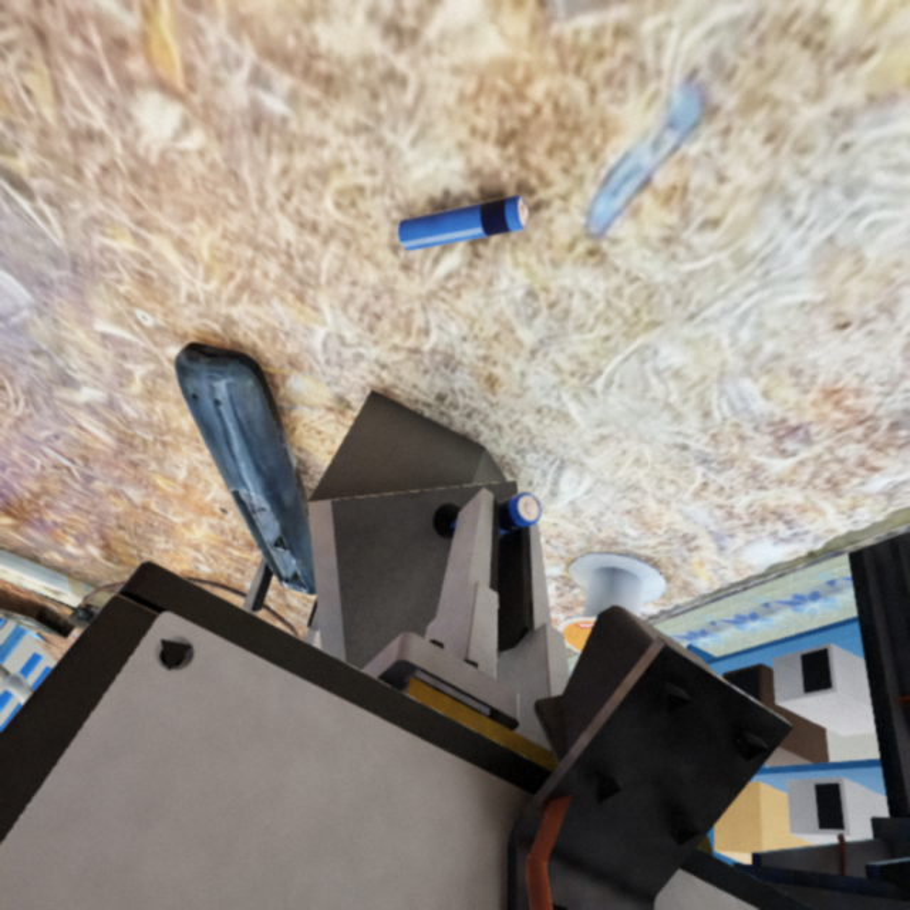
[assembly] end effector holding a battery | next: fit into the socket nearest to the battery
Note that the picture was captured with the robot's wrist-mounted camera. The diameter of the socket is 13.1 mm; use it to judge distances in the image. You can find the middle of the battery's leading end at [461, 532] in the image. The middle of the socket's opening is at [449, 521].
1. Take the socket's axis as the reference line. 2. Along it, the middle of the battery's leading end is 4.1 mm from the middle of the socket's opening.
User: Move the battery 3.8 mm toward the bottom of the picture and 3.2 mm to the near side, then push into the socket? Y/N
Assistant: No. That move goes the wrong way. Swing the battery's back end 11.8 deg toward the bottom of the picture and 2.3 deg to the near side, pivoting on its leading end. Shift the battery 3.8 mm toward the top of the picture and 3.2 mm to the near side. Then push it straight in.
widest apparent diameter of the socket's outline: 36 px
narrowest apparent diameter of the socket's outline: 32 px
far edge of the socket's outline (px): [465, 522]
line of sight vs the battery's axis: 31.1 deg
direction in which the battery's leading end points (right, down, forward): [-0.48, 0.29, 0.83]
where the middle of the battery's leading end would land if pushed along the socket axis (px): [456, 531]
